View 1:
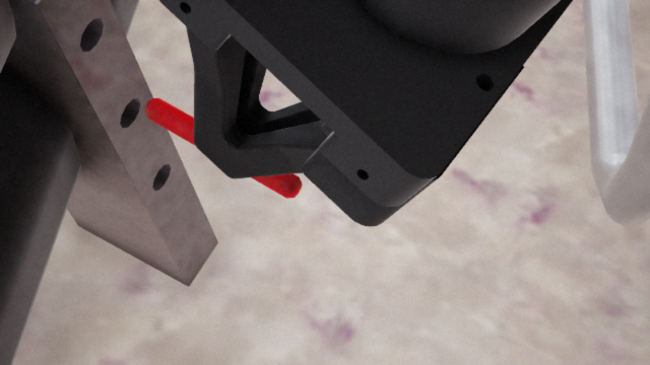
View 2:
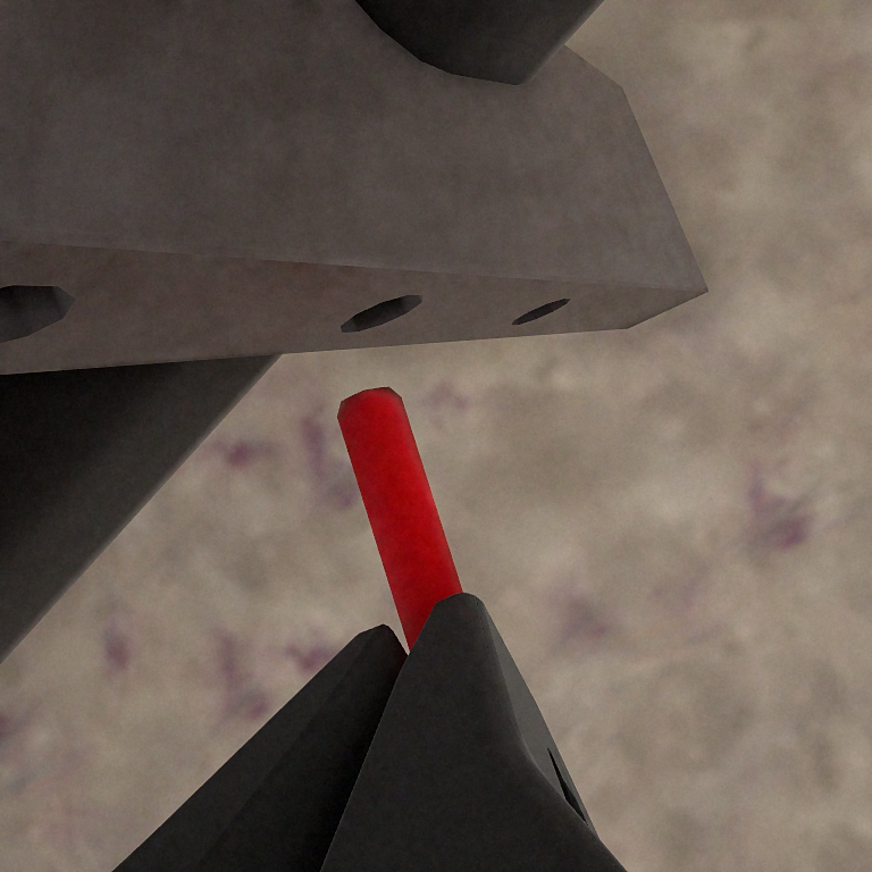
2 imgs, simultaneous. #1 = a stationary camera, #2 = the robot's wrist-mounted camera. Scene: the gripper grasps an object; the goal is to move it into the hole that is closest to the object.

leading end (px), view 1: (148, 105)
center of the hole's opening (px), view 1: (130, 113)
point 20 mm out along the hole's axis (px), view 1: (190, 143)
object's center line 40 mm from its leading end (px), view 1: (268, 173)
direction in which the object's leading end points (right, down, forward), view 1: [-0.82, -0.46, 0.35]
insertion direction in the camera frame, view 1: [-0.85, -0.43, 0.30]
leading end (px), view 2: (363, 390)
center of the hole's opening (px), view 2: (381, 314)
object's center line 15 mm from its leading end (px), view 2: (413, 549)
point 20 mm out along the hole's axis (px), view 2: (454, 497)
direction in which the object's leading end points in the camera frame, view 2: [-0.30, -0.95, 0.07]
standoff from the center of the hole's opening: 7.9 mm
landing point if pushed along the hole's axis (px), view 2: (332, 309)
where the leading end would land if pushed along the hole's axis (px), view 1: (124, 93)
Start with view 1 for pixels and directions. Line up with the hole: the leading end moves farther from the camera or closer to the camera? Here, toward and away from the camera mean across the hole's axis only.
farther
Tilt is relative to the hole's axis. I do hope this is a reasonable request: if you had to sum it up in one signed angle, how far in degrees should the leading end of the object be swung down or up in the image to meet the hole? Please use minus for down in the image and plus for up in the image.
-2°
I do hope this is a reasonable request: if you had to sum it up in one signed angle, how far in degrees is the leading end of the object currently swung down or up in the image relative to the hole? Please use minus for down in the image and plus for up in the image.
+2°
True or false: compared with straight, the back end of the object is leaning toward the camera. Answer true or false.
true
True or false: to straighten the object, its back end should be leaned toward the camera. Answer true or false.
false
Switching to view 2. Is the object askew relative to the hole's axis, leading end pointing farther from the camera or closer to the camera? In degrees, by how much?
0 deg
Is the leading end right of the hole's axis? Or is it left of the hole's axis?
left
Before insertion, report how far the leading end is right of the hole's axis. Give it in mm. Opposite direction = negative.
-4.3
